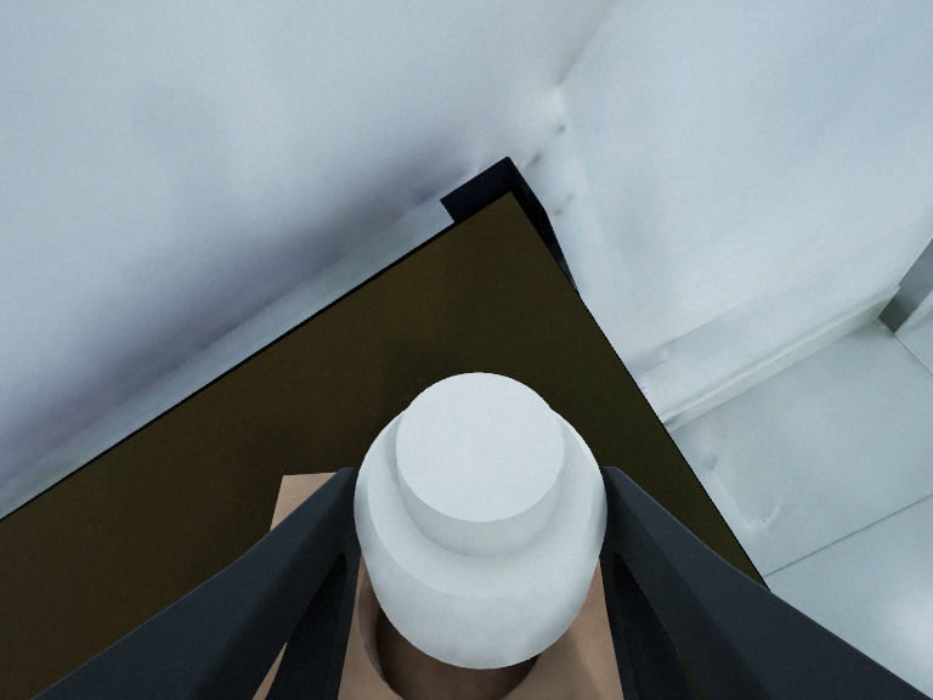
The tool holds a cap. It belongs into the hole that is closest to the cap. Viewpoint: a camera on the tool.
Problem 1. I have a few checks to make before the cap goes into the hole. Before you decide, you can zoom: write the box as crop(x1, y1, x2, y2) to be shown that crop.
crop(290, 240, 750, 700)
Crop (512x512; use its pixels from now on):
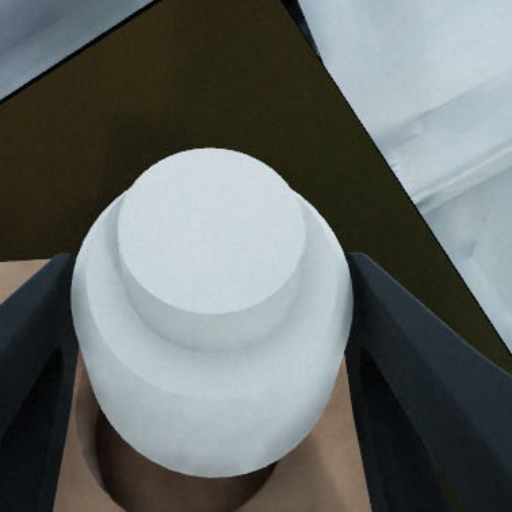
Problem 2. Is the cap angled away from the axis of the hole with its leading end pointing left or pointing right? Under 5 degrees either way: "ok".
ok
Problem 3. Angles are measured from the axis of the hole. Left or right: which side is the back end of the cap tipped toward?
Right
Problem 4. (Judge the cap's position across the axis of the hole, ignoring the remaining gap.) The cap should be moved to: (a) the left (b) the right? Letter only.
a
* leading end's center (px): (211, 328)
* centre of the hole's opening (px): (182, 392)
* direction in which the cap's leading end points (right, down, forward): [0.03, 0.69, 0.72]
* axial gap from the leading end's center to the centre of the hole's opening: 30 mm
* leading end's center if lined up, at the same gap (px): (165, 330)
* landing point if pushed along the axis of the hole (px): (220, 390)
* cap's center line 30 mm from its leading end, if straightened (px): (197, 236)
